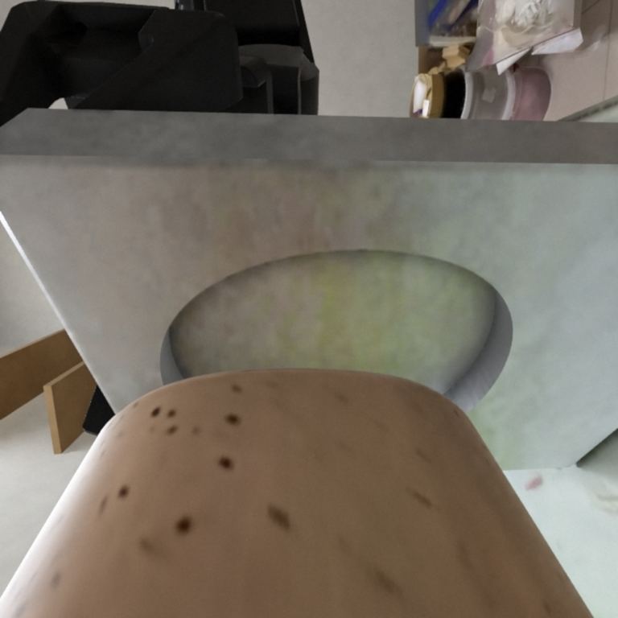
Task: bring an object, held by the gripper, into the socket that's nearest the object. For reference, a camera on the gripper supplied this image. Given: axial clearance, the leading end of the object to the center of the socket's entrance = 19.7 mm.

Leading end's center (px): x=291, y=470
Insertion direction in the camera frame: [-0.06, -0.70, 0.71]
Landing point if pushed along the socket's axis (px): x=288, y=393
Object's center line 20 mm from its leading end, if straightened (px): x=294, y=580

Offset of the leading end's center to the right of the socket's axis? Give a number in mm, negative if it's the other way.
-12.3

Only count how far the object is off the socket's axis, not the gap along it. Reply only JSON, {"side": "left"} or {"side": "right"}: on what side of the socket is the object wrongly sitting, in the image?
{"side": "left"}

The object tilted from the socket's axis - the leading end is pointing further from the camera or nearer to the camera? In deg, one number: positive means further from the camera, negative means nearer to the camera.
+2

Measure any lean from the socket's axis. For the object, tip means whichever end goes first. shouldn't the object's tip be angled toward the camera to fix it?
yes

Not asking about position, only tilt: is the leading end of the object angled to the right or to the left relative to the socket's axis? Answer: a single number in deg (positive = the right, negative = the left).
+1

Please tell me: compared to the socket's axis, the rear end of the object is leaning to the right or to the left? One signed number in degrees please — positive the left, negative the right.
+1
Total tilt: 2°
